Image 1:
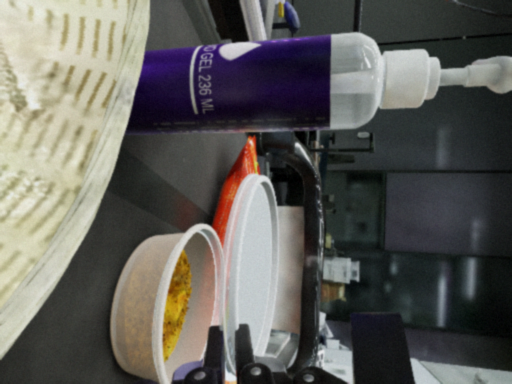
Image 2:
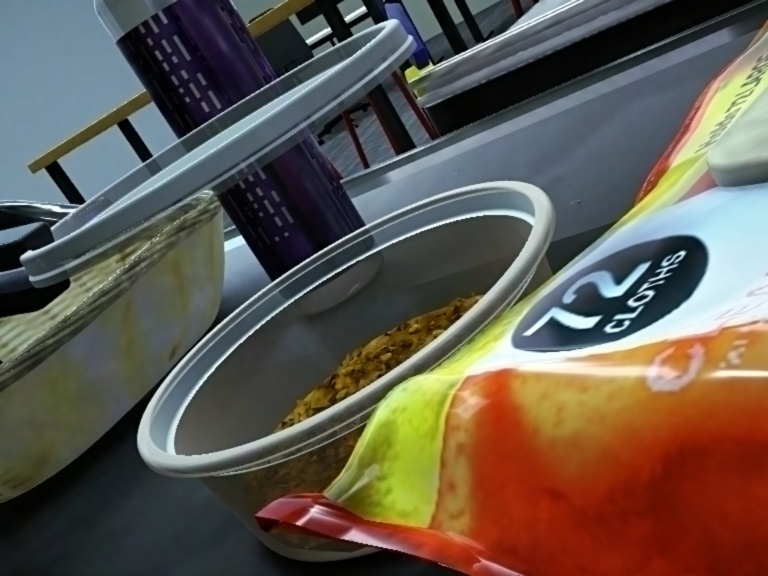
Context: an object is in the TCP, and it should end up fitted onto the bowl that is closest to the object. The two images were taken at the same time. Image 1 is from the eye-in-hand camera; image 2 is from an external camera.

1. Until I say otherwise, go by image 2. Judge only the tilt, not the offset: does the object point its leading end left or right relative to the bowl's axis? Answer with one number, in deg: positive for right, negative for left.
1
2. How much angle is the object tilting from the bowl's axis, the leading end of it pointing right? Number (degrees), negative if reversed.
1
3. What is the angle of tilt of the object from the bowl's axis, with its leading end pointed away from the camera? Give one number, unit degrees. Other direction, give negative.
0
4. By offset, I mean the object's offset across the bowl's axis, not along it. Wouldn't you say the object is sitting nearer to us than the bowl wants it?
No
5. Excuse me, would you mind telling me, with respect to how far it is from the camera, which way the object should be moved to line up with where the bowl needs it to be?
Nearer the camera
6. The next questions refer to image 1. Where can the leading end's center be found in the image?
(251, 268)
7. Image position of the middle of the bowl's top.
(200, 305)
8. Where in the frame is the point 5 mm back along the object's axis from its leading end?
(258, 269)
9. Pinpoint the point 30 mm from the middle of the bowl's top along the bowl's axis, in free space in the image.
(240, 309)
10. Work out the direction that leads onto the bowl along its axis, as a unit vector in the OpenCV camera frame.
[-0.97, -0.02, 0.22]
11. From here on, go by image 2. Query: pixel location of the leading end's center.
(226, 158)
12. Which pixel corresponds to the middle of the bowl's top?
(335, 304)
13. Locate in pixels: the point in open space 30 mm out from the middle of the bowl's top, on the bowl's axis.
(271, 204)
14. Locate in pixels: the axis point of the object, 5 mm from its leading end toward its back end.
(215, 142)
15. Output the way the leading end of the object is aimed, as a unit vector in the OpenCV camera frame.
[0.50, 0.81, 0.31]
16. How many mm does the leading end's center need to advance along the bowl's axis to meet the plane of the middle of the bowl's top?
41.7 mm
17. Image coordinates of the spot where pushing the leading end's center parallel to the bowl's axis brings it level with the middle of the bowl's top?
(304, 279)
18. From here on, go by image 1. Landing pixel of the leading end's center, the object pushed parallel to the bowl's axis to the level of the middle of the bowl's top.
(191, 264)
